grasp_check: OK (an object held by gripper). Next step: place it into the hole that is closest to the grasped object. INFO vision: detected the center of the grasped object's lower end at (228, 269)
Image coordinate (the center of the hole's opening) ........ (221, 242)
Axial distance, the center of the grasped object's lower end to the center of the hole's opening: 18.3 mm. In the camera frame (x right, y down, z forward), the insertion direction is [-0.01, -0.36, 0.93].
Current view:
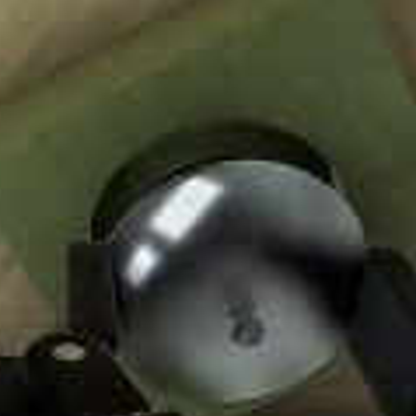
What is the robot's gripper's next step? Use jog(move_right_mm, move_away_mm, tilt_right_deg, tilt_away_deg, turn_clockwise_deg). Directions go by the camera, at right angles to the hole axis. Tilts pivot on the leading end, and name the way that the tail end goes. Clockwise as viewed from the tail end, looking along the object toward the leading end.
jog(0.0, 4.8, -1, 1, 0)

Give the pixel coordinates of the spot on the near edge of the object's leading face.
(199, 161)

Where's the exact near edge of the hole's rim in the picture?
(188, 124)

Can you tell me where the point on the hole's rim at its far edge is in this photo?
(248, 345)

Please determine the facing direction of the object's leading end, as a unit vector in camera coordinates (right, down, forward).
[-0.02, -0.34, 0.94]

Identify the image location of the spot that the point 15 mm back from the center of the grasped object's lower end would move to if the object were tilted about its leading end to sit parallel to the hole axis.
(240, 313)

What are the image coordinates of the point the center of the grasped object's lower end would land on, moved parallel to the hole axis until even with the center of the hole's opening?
(216, 222)
